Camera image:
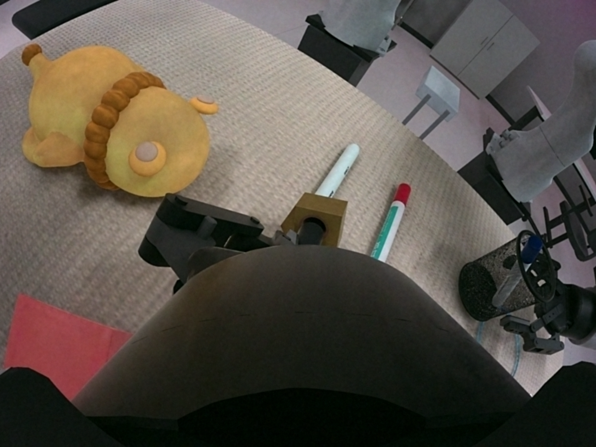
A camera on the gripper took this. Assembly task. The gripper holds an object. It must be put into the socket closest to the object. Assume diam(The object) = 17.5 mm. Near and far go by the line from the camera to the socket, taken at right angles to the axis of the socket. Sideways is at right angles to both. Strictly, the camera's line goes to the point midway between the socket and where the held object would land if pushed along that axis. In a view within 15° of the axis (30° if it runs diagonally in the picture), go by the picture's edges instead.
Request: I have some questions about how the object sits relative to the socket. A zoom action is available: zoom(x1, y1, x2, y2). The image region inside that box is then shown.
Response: zoom(260, 170, 360, 270)
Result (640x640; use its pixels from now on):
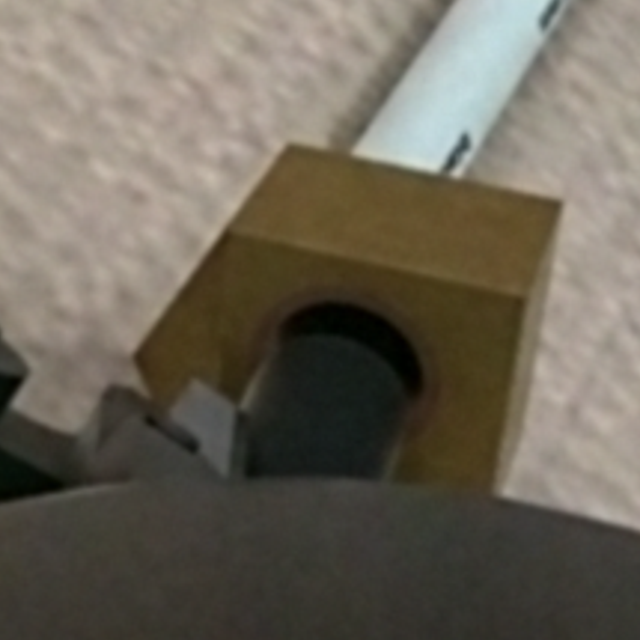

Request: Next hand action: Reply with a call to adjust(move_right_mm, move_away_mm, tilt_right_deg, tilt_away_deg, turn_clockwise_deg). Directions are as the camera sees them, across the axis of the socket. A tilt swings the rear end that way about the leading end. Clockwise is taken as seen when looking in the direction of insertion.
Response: adjust(-0.1, -0.3, -3, 2, 0)

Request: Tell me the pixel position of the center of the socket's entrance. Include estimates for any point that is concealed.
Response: x=344, y=373

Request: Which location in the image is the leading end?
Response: x=332, y=399

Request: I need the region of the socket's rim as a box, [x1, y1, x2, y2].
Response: [266, 302, 424, 441]

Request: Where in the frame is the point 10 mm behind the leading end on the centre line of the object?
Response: x=311, y=448

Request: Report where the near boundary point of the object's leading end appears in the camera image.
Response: x=362, y=339

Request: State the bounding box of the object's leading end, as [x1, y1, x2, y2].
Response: [255, 330, 409, 464]

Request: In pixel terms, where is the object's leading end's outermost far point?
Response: x=302, y=455

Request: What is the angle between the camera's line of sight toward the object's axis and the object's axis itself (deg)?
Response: 35°

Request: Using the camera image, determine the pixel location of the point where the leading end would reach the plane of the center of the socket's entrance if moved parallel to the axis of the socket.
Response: x=344, y=375
